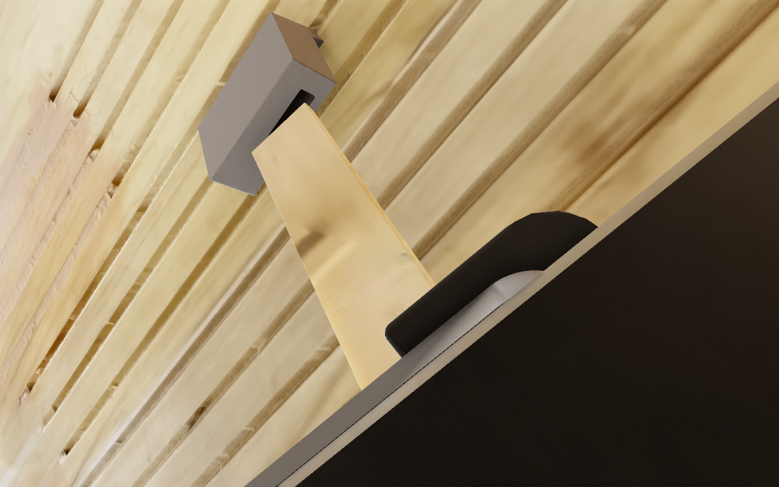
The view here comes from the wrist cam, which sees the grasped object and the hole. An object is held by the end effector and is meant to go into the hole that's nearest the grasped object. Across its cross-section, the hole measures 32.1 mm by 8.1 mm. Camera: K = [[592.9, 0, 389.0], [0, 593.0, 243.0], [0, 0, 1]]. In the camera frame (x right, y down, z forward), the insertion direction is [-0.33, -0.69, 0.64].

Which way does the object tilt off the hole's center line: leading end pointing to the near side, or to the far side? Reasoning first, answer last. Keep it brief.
Leading end at [282, 131]
50 mm back along its center line: [319, 195]
If it were straight, that would be at [313, 212]
The difference has a component of 13.2 px to the near side
At about 2.09 px/mm, that's 13.2 / 2.09 = 6.3 mm
Its tail end leans asin(6.3 / 50) = 7° that way, so its leading end points to the far side
Answer: far side
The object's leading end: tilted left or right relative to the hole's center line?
left
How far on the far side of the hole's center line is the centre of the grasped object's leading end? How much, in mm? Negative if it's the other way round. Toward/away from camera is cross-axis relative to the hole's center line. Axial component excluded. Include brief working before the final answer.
Leading end at [282, 131], hole at [288, 120]
Gap along the axis ≈ 23.9 mm
Pushed straight in, it lands at [270, 99]
Its miss has a component of 26.0 px to the near side
Scale that way ≈ 1.94 px/mm
Offset = 26.0 / 1.94 = 13.4 mm
Answer: -13.4
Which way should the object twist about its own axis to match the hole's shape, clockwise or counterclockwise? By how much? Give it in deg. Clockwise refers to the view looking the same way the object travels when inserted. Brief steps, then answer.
Across its leading end, its midline runs from [256, 156] to [308, 105]
Matched to the hole, that would run from [264, 161] to [301, 100]
So it's rolled about 15° clockwise
Answer: counterclockwise, 15°
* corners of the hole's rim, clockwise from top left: [301, 88], [315, 96], [277, 150], [262, 144]
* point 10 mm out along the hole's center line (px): [293, 133]
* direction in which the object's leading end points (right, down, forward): [-0.38, -0.58, 0.72]
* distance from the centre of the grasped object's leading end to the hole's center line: 14.0 mm
